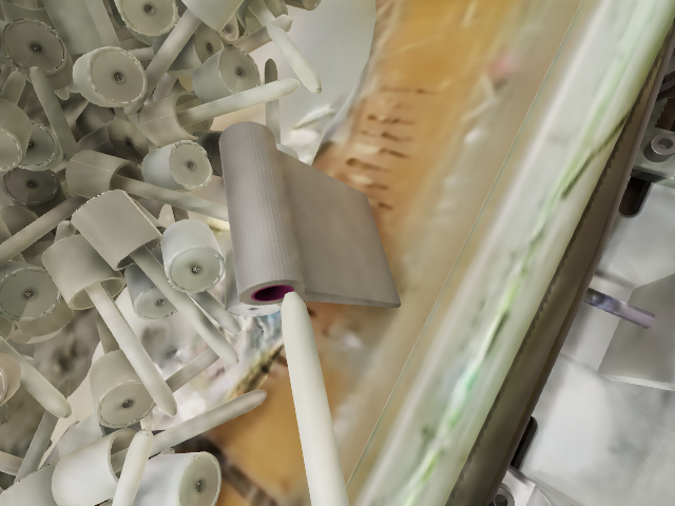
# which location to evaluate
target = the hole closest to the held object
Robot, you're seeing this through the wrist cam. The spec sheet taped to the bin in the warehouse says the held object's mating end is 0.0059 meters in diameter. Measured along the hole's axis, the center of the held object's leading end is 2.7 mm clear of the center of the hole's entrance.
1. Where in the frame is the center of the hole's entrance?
[272, 293]

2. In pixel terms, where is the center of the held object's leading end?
[290, 292]

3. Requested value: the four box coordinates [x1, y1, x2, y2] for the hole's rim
[254, 286, 291, 300]

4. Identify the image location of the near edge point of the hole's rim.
[271, 286]

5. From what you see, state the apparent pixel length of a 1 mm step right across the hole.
4.7

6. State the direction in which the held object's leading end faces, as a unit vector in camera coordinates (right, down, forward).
[-0.23, -0.89, 0.39]

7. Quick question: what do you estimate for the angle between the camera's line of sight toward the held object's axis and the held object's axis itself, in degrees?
71.7°

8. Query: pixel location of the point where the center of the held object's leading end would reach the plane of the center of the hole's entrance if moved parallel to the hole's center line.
[288, 279]

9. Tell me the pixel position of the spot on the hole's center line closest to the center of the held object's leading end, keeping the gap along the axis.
[274, 305]

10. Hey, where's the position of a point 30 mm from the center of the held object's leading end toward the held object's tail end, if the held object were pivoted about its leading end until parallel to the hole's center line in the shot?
[322, 459]

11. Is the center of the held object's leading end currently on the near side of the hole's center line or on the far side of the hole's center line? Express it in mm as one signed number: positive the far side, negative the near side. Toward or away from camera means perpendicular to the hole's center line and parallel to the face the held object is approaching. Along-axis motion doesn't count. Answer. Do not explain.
-6.1

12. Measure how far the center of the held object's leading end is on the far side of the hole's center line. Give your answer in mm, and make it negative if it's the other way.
-6.1

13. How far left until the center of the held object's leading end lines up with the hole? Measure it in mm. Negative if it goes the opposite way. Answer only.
3.6

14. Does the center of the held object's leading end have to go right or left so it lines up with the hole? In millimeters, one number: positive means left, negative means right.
3.6

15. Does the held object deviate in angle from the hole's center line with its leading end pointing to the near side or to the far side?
near side

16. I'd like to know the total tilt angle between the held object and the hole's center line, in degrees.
1.8°
